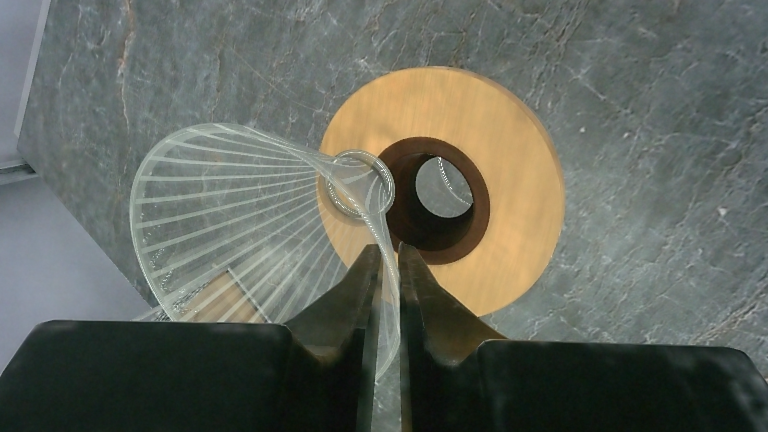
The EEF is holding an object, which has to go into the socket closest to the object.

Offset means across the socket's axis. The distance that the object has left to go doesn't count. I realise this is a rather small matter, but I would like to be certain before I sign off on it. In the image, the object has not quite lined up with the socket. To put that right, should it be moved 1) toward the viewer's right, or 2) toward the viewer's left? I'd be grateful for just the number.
1
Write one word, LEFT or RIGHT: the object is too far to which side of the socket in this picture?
LEFT
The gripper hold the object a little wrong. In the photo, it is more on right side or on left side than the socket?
Left side
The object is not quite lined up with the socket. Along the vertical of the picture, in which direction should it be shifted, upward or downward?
Downward
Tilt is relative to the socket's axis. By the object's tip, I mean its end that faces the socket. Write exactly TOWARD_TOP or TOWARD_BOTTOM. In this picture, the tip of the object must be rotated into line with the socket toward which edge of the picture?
TOWARD_BOTTOM
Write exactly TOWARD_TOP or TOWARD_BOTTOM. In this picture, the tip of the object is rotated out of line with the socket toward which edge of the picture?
TOWARD_TOP
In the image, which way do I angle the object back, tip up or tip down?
Tip down
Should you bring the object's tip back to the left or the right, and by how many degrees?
The right, 5°
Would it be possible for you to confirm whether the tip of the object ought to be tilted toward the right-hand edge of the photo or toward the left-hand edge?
It ought to be tilted toward the right-hand edge.
